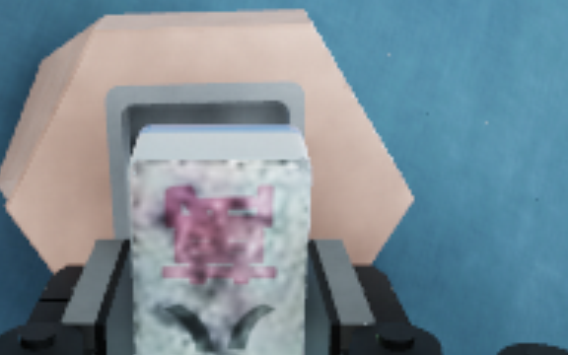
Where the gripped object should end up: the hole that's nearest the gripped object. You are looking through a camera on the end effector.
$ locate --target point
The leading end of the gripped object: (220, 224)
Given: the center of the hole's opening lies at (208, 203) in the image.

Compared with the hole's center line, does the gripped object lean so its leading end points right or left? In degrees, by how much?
0°

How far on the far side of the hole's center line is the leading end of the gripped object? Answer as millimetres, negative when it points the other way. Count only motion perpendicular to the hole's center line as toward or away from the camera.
-5

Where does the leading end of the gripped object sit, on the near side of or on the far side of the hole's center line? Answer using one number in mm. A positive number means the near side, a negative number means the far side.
5

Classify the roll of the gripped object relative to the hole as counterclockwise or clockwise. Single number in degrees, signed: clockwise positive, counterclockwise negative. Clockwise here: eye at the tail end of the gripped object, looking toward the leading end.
2

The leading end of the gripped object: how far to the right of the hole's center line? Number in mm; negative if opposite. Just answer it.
3
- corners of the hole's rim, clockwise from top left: (120, 104), (289, 100), (290, 296), (132, 299)
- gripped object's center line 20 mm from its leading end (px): (219, 268)
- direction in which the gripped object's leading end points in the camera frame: [0.01, -0.28, 0.96]
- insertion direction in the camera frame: [0.02, -0.29, 0.96]
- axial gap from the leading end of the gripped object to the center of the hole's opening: 22 mm
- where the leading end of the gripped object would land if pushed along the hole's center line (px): (221, 185)
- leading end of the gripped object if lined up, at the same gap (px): (205, 244)
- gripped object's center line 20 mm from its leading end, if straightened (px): (218, 269)
